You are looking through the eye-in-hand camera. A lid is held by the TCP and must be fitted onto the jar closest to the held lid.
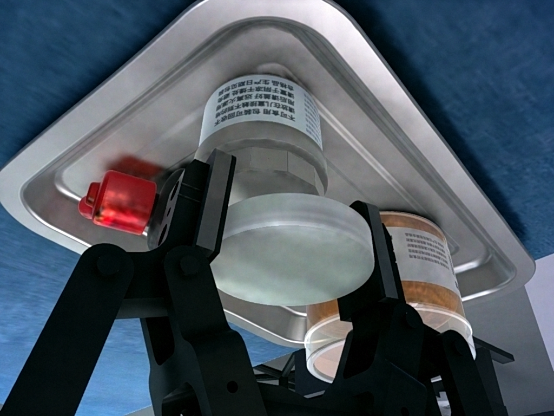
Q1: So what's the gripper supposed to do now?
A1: Move the lid 9.7 mm left and 8.0 mm away from the camera. Then guide it straight on.
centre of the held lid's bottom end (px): (287,241)
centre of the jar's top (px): (259,210)
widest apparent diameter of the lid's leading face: 165 px
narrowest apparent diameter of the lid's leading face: 87 px
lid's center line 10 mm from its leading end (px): (287,269)
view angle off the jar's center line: 54°
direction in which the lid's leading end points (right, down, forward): [0.01, -0.82, 0.58]
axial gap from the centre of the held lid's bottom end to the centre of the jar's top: 17.9 mm
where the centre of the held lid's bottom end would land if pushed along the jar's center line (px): (287,197)
